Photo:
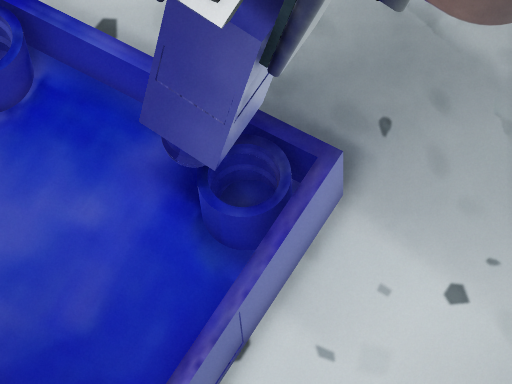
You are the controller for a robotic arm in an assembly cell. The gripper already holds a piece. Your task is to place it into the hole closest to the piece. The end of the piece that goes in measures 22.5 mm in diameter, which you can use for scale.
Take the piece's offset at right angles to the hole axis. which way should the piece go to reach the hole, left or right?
right
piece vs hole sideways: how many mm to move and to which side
16.1 mm, right
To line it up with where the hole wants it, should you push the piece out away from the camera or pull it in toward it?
Pull in
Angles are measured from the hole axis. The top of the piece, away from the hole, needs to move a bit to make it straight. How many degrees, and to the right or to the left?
10° to the left
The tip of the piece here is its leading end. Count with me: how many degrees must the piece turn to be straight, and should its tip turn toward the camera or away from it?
10 degrees, toward the camera.
